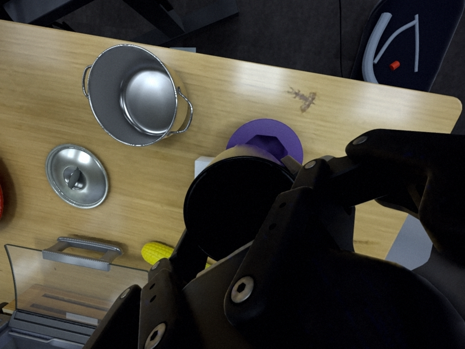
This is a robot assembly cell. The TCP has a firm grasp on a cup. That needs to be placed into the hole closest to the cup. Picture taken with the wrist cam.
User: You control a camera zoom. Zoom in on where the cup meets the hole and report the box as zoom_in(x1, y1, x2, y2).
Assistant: zoom_in(170, 120, 320, 270)
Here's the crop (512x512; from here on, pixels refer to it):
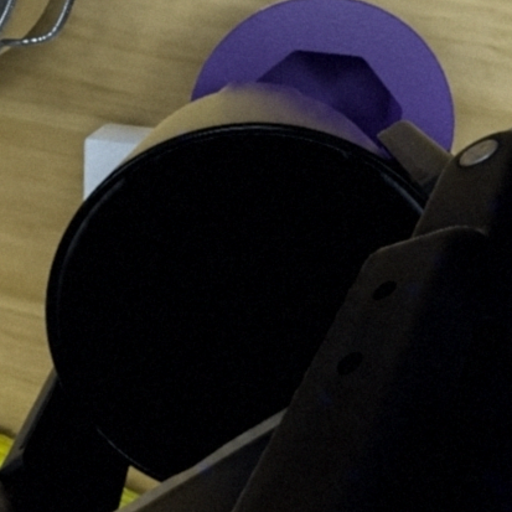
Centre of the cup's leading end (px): x=255, y=151
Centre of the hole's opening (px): x=317, y=132
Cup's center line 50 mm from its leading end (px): x=255, y=194
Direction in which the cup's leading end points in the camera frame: [0.06, -0.30, 0.95]
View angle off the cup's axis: 14°

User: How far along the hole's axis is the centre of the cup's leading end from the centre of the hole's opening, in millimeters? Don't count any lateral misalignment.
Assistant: Hard to tell when looking along the axis: roughly 0 to 27 mm. A side view would help.
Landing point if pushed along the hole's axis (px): x=259, y=139

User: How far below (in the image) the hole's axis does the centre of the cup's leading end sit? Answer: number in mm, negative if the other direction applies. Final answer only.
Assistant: 3.4

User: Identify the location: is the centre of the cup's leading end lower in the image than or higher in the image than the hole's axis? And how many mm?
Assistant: Lower, 3.4 mm

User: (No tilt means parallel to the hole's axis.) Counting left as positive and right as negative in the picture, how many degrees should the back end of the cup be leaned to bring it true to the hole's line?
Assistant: 4°

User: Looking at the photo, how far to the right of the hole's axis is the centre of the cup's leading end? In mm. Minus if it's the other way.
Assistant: -22.2
